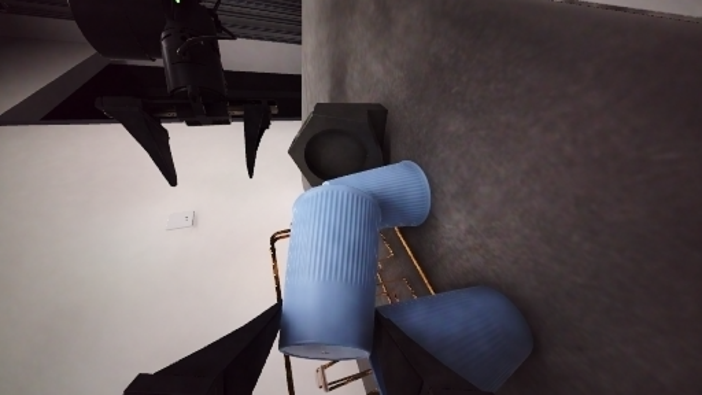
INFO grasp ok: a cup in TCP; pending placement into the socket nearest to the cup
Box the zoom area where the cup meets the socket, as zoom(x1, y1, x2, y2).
zoom(160, 5, 550, 395)
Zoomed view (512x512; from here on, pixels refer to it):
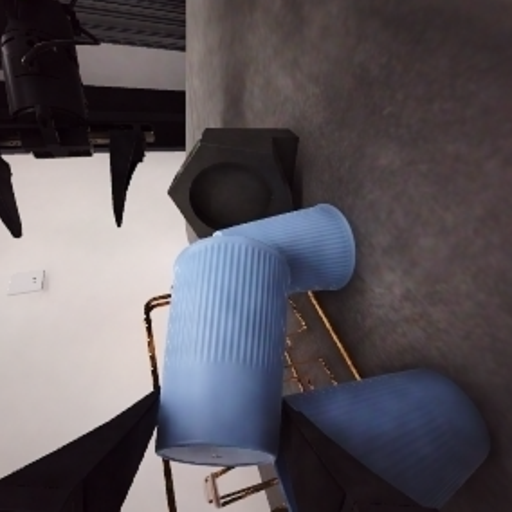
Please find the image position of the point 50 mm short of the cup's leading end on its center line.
[226, 341]
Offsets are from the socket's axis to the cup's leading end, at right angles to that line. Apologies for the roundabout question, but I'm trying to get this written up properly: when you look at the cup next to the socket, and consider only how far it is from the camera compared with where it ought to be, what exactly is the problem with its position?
It's too close to the camera
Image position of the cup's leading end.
[232, 277]
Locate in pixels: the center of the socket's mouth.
[230, 201]
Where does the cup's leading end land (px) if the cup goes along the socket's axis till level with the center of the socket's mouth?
[240, 196]
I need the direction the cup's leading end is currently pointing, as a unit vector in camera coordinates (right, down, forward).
[0.02, -0.71, 0.70]
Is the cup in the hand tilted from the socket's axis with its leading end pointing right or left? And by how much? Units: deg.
left, 1°
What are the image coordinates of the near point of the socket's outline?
[235, 162]
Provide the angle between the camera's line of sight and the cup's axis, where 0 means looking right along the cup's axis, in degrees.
51°
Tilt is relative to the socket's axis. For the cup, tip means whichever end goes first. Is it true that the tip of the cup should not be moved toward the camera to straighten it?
Yes
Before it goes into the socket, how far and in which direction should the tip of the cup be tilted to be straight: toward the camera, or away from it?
2° away from the camera
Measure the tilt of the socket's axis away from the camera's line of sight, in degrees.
33°
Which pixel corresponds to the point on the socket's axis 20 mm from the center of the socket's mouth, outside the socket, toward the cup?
[229, 212]
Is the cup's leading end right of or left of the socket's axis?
right
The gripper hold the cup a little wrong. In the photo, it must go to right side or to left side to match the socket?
Left side
